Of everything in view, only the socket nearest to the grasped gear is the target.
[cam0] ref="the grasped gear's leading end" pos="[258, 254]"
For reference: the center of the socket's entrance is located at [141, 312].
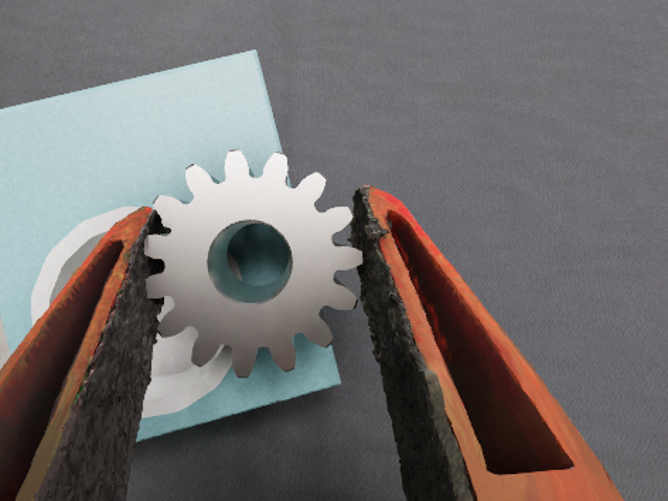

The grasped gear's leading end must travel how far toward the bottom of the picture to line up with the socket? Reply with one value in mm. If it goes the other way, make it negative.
15

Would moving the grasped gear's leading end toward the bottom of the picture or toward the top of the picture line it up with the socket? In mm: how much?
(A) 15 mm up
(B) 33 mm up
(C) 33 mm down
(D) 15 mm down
D

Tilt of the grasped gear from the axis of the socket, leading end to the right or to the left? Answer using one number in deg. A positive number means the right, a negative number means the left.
3

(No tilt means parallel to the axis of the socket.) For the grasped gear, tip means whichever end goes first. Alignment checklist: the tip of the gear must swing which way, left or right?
left

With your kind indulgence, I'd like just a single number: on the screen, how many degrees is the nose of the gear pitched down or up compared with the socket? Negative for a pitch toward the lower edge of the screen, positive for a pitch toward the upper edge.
-3°

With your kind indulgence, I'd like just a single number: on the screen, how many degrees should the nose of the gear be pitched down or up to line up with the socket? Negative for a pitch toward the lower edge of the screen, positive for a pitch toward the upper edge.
+3°

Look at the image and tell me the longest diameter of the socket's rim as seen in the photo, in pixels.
181 px

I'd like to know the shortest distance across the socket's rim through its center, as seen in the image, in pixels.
175 px

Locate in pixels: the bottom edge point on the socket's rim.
[141, 401]

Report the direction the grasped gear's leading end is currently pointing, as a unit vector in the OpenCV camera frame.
[-0.01, 0.04, 1.00]

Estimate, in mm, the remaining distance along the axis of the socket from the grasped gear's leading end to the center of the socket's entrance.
7 mm

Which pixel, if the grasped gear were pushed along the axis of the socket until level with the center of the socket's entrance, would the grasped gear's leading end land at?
[258, 251]

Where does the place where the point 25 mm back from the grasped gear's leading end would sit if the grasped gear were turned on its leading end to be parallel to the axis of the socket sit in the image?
[257, 270]
